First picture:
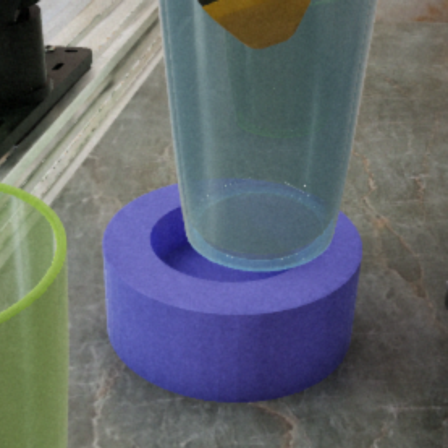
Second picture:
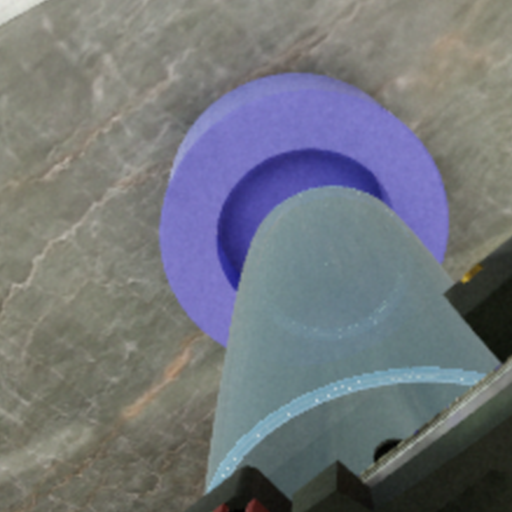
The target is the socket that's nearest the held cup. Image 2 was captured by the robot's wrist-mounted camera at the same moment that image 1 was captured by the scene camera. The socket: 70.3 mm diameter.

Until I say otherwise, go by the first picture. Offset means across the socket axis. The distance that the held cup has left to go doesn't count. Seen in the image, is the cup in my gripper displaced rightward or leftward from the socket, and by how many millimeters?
Rightward, 13 mm
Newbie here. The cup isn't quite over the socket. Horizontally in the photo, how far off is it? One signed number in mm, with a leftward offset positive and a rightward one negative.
-13 mm
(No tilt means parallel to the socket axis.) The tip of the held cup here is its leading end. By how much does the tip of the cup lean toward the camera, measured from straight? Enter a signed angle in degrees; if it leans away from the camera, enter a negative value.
-3°
